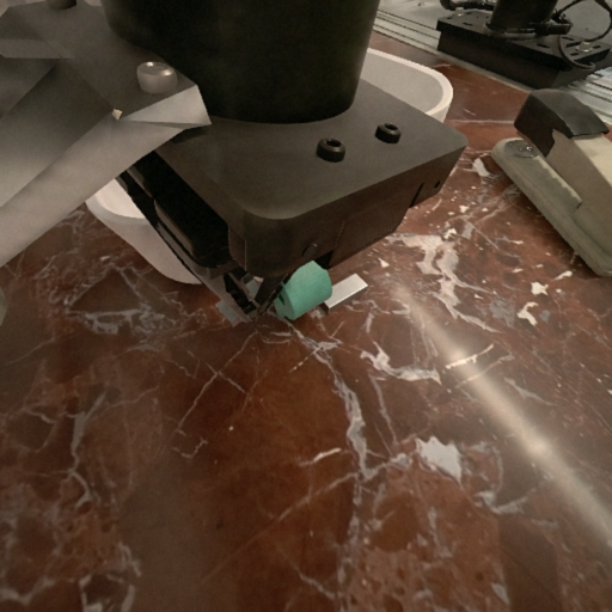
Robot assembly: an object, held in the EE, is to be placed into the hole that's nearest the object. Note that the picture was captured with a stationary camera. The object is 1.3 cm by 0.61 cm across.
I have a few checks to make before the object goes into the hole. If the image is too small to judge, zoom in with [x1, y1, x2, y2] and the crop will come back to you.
[200, 240, 320, 360]
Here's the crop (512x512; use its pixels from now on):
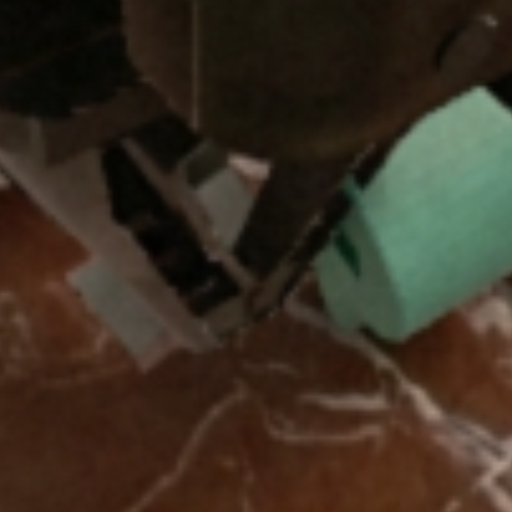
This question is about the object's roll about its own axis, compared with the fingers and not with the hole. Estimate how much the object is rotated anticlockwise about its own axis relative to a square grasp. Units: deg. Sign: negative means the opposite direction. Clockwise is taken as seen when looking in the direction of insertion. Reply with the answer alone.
-7.9
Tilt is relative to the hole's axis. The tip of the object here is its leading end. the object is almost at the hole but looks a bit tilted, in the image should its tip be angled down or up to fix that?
its tip should be angled down.
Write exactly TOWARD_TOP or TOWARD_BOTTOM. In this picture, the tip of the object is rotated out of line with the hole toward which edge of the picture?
TOWARD_TOP
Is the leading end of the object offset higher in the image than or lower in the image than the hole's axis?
higher
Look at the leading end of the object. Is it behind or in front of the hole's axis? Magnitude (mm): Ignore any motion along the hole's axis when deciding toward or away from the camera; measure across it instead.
Unclear from this view: somewhere between 1.0 mm behind and 13.0 mm behind. A closer look or another angle would help.
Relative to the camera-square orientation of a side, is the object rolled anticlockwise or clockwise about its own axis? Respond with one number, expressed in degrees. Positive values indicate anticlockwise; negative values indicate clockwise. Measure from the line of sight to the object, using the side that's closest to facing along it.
21.6
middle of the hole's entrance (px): [326, 221]
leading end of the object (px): [258, 211]
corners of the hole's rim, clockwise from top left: [293, 159], [359, 253], [359, 281], [296, 191]
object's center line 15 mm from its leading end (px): [161, 283]
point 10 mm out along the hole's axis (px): [256, 261]
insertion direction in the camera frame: [0.82, -0.49, 0.28]
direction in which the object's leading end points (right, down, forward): [0.73, -0.60, 0.33]
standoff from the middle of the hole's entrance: 6.2 mm
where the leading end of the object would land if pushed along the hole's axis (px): [301, 187]
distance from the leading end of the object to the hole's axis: 6.0 mm
